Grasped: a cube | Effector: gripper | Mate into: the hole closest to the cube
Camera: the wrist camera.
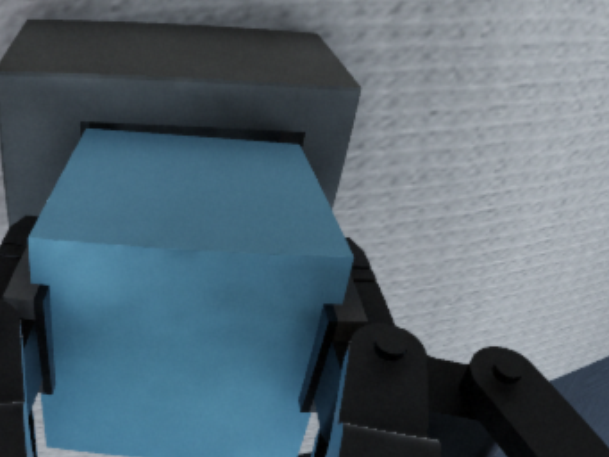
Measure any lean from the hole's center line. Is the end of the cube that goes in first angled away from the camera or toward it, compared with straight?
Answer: away

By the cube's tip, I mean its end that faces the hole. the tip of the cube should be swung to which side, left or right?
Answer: left

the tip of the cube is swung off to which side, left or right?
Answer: right
